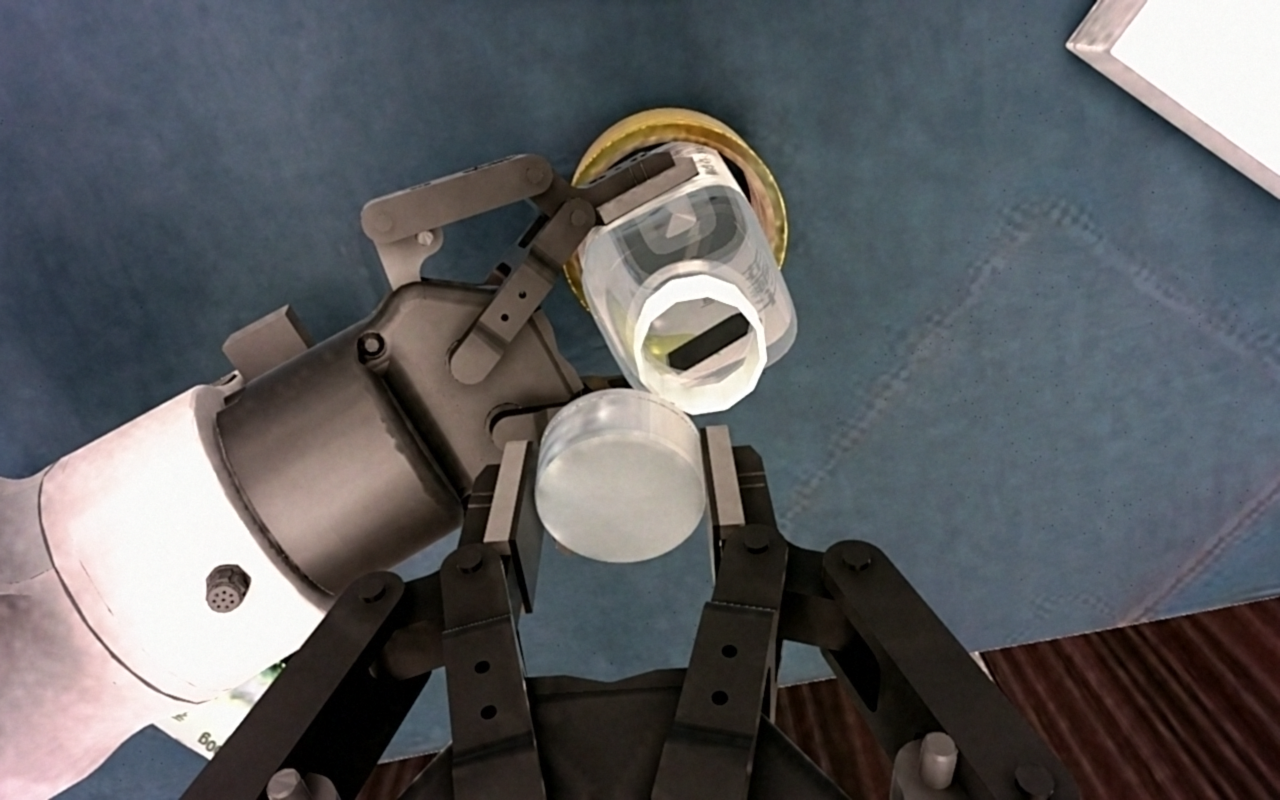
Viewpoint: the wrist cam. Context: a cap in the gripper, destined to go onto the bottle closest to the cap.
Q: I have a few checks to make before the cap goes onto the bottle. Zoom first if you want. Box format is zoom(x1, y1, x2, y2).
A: zoom(350, 180, 830, 660)
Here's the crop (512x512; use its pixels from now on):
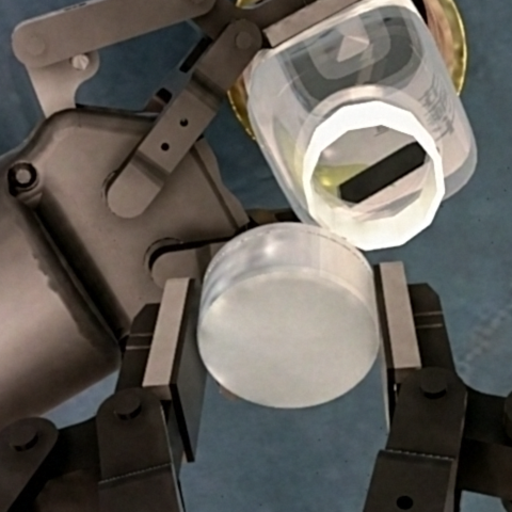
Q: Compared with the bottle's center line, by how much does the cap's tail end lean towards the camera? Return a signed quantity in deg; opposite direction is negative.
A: -9
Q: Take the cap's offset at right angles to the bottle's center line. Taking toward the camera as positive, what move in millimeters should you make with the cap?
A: 17.5 mm
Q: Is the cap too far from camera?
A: Yes
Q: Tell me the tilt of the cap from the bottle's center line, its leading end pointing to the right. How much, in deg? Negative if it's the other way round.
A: 1
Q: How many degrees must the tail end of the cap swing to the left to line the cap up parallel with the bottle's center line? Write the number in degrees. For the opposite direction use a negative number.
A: -1
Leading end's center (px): x=289, y=294
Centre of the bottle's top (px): x=373, y=186
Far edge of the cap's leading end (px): x=297, y=359
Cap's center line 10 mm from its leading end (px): x=288, y=321
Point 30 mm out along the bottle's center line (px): x=384, y=237
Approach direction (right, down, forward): [-0.01, -0.42, 0.91]
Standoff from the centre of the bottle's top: 20.3 mm
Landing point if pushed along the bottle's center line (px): x=290, y=256
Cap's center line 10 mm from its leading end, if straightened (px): x=289, y=315
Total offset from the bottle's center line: 28.2 mm
